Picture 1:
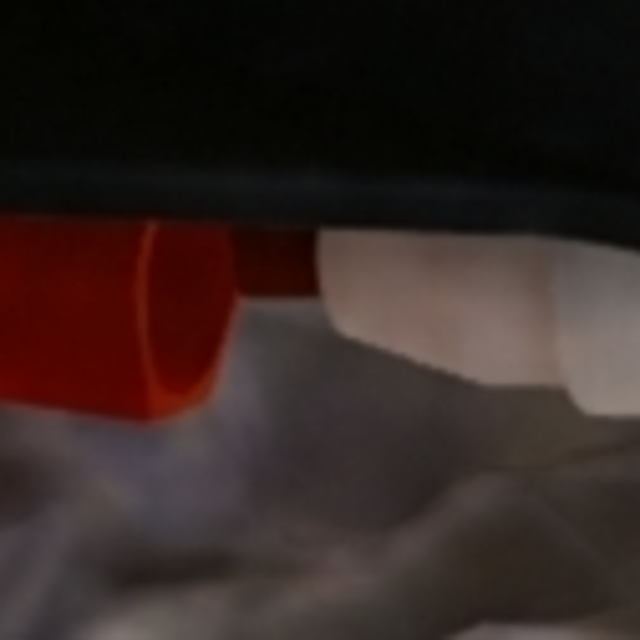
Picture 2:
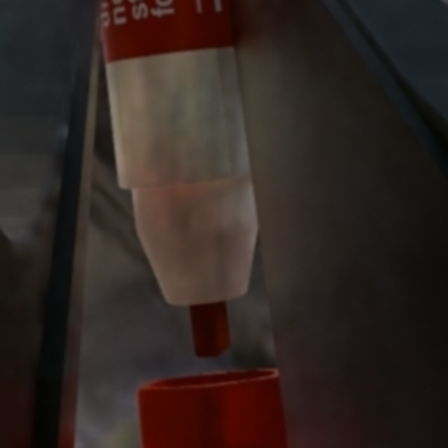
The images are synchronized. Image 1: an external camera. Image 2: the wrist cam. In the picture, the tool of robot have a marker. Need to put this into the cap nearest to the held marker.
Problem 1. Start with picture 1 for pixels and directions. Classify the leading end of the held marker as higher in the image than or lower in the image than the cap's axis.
higher

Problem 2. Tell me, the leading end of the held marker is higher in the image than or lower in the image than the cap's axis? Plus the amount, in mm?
higher, 1.0 mm

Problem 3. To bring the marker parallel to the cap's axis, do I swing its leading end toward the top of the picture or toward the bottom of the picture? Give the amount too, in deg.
up, 6 deg

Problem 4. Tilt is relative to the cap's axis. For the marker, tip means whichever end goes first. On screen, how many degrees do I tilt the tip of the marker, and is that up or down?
6°, up

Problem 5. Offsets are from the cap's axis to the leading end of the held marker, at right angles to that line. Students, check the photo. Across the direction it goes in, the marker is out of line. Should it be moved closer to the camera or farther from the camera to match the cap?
Farther

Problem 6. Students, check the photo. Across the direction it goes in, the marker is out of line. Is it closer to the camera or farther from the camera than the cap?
Closer

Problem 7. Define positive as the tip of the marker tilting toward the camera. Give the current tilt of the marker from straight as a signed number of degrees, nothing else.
-4

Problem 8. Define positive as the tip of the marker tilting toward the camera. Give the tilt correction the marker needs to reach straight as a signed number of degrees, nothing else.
4

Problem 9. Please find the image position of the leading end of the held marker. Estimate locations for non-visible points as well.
(239, 247)

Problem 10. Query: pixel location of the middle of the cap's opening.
(195, 261)

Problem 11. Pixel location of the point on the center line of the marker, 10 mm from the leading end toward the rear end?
(422, 244)

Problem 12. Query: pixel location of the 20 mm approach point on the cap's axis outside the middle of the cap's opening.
(566, 303)

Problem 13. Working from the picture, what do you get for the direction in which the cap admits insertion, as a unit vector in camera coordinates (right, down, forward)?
[-0.89, -0.19, 0.41]

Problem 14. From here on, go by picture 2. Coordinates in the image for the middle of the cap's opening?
(213, 379)

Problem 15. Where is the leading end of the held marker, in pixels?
(213, 353)

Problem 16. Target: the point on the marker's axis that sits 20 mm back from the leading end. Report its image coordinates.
(191, 170)

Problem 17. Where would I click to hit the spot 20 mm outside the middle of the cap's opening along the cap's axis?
(195, 195)

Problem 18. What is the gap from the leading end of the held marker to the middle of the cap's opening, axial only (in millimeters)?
2.8 mm

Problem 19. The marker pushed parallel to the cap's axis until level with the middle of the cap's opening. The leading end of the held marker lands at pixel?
(216, 380)

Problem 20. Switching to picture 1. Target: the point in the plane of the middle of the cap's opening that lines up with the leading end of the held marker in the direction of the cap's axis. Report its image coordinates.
(189, 241)
